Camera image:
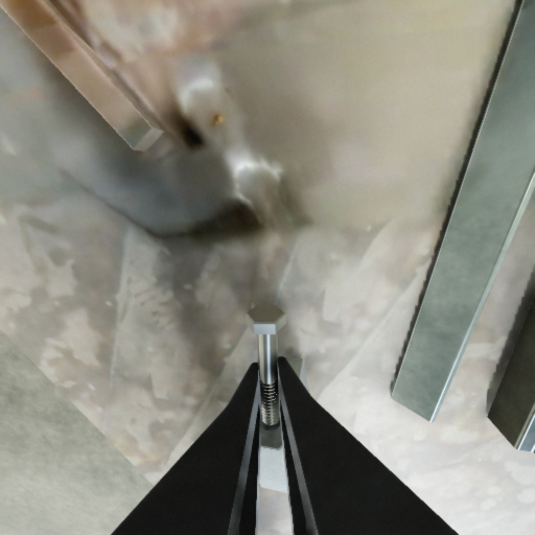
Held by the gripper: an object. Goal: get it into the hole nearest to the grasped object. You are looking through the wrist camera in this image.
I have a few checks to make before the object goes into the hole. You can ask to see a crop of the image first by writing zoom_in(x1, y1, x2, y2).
zoom_in(210, 340, 320, 450)
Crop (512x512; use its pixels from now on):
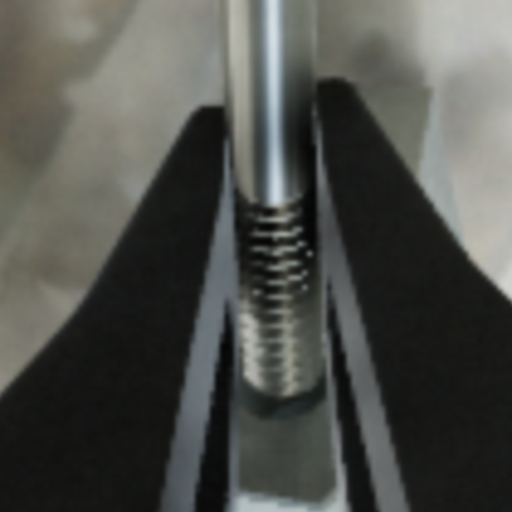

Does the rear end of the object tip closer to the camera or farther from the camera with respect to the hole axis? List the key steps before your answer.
If it were straight, the object would be seen about 41° from end-on
It's seen about 38° from end-on
Its rear end leans 41 - 38 = 3° closer to the camera, so its leading end points farther from the camera
Final answer: closer

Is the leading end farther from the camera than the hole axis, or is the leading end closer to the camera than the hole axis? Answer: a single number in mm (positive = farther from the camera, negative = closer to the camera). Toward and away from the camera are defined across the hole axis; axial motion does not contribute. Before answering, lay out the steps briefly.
Leading end at (283, 365), hole at (284, 369)
Gap along the axis ≈ 3.0 mm
Pushed straight in, it lands at (289, 387)
Its miss has a component of 18.6 px closer to the camera
Scale that way ≈ 9.01 px/mm
Offset = 18.6 / 9.01 = 2.1 mm
Final answer: -2.1

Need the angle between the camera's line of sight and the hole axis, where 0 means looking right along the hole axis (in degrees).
41

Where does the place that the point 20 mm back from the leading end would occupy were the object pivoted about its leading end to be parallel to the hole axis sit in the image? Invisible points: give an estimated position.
(238, 203)

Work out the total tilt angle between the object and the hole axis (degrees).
10
